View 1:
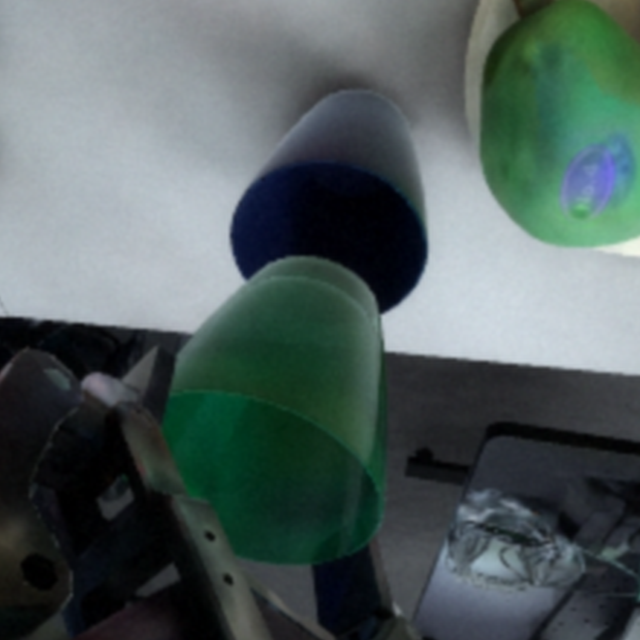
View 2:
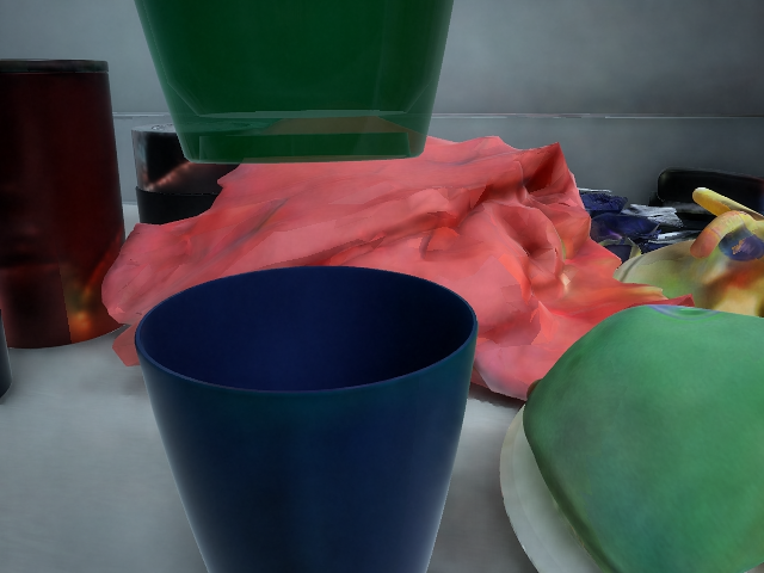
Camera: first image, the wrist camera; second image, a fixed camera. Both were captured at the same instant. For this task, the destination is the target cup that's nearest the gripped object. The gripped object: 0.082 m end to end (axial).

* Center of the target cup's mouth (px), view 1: (326,251)
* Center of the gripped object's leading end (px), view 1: (311,315)
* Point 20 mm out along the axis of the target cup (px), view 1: (317,284)
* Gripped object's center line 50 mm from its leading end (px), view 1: (276,413)
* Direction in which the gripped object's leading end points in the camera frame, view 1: [0.26, -0.73, 0.63]
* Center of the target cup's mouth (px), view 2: (311,316)
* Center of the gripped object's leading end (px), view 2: (306,158)
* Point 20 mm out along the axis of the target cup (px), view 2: (307,234)
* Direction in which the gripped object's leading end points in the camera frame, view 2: [0.02, 0.97, 0.23]
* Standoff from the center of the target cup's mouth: 0.0370 m
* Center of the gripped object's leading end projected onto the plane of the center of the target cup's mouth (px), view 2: (314,317)
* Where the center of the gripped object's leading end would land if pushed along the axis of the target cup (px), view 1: (328,251)

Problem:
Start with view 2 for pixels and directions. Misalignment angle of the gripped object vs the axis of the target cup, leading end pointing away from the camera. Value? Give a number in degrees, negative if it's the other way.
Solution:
-5

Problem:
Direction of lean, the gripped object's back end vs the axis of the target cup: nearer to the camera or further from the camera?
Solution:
Further

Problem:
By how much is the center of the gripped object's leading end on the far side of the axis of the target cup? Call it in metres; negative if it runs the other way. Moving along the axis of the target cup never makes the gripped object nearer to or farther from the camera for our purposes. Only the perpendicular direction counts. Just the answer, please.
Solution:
-0.0004

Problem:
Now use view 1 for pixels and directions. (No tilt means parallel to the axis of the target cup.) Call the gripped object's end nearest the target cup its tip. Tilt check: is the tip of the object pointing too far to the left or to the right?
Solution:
right
